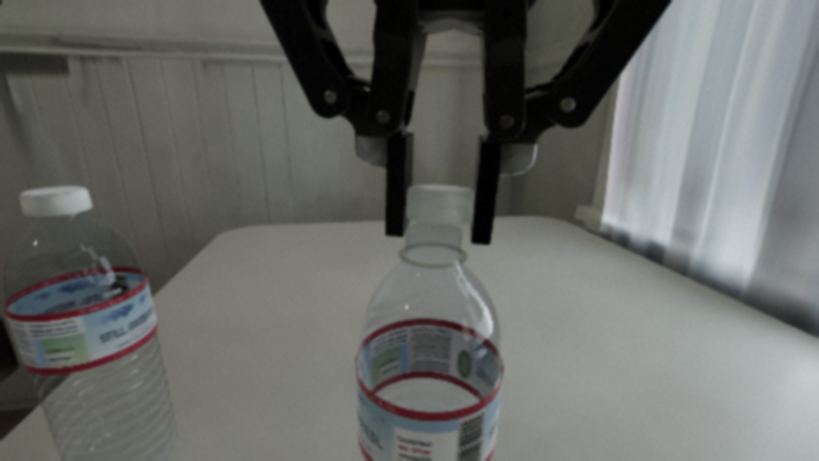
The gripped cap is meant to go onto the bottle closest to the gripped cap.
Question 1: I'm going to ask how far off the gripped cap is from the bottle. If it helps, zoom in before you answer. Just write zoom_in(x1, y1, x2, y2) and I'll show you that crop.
zoom_in(350, 130, 510, 290)
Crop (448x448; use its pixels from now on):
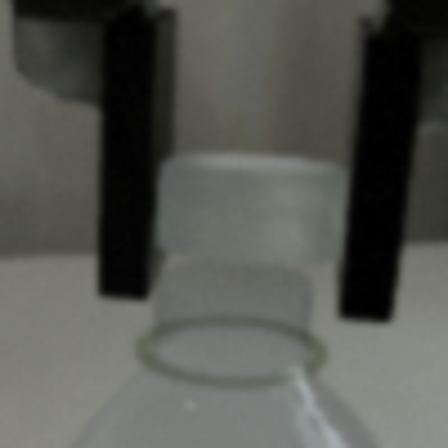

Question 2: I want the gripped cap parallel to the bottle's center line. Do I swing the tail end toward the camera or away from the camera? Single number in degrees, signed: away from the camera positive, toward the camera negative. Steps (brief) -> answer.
If it were straight, the gripped cap would be seen about 75° from end-on
It's seen about 79° from end-on
Its tail end leans 79 - 75 = 4° away from the camera, so its leading end points toward the camera
So: -4

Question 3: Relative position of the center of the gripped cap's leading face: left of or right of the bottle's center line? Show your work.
Leading end at (250, 245), bottle at (233, 280)
Gap along the axis ≈ 4.5 mm
Pushed straight on, it lands at (249, 275)
Its miss has a component of 15.6 px right
Scale that way ≈ 7.0 px/mm
Offset = 15.6 / 7.0 = 2.2 mm
So: right
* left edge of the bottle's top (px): (154, 277)
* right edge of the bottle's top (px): (313, 283)
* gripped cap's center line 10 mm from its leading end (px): (254, 175)
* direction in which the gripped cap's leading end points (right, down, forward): [-0.04, 0.97, 0.22]
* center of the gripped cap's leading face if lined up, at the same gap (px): (234, 249)
